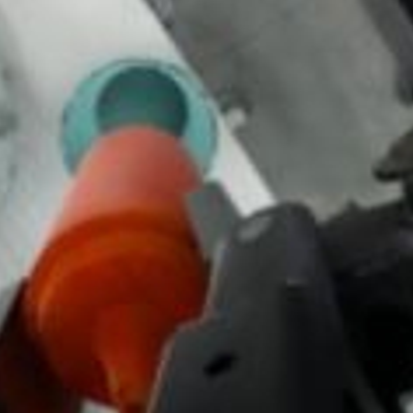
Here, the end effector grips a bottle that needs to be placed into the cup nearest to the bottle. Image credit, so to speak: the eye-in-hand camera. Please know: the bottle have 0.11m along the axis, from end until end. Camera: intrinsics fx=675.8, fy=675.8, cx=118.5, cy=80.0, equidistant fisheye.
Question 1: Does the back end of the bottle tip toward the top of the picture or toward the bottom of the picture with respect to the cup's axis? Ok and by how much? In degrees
Down, 1°

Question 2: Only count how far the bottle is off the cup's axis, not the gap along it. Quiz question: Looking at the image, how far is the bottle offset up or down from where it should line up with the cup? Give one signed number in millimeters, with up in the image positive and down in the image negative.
-11.0 mm

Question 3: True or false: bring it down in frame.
False

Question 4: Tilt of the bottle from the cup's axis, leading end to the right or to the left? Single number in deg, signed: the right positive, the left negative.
-1
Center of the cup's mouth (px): (138, 138)
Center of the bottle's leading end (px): (138, 186)
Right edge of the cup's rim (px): (214, 138)
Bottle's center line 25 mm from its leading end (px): (137, 211)
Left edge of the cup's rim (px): (62, 137)
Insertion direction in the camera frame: [0.05, -0.07, 1.00]
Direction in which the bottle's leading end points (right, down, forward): [0.04, -0.09, 1.00]
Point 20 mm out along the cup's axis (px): (137, 149)

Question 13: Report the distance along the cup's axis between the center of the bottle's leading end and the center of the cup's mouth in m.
Hard to tell from nearly end-on: about 0.0080 to 0.0300 m. A look from the side would settle it.
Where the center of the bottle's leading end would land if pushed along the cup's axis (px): (139, 174)
